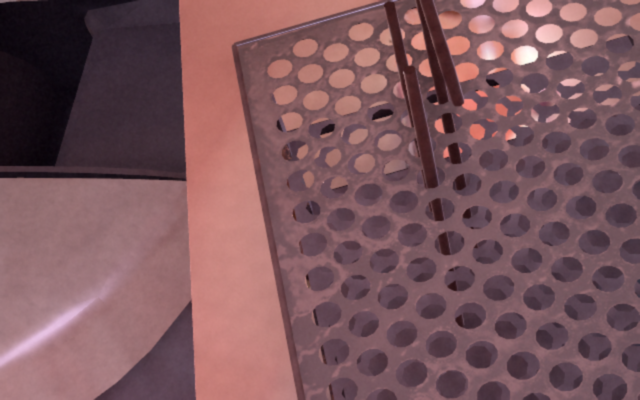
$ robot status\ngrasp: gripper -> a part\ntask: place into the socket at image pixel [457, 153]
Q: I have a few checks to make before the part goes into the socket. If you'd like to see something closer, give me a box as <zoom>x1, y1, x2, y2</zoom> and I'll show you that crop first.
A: <zoom>360, 0, 580, 220</zoom>
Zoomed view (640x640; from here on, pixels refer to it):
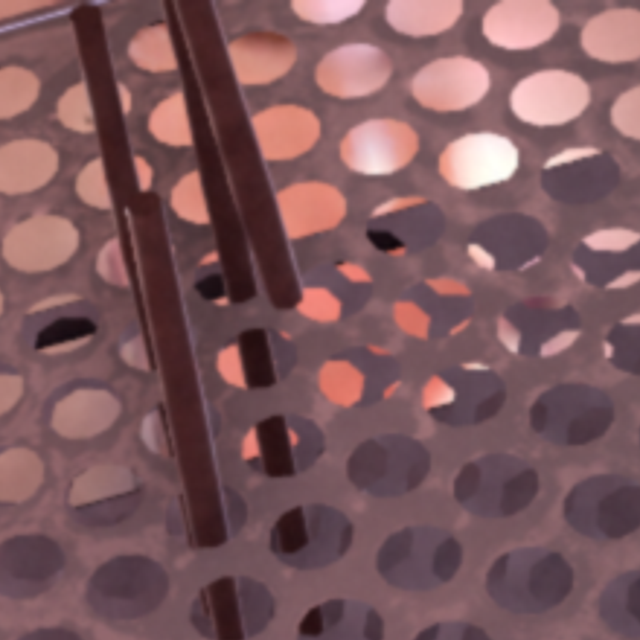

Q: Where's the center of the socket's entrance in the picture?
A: [283, 446]

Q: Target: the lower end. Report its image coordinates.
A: [286, 296]

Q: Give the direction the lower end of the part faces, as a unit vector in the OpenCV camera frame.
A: [0.28, 0.55, 0.79]

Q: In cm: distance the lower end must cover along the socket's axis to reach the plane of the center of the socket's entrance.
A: 2.43 cm

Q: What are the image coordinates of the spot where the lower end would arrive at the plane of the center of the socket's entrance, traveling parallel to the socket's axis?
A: [318, 465]

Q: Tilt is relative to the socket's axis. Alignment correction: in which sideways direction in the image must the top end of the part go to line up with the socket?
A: Right

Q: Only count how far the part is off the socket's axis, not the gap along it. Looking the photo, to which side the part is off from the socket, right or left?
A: Right

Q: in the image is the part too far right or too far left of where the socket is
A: too far right

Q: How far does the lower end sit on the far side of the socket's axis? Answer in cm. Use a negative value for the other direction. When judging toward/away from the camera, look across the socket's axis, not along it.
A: -0.32

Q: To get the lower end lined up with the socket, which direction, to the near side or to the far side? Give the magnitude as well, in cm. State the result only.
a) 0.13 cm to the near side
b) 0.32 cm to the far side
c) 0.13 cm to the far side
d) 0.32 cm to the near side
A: b

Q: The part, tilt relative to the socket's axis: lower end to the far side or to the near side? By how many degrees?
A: Far side, 3.1°

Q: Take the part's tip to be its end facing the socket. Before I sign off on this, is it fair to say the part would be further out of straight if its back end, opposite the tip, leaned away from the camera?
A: No
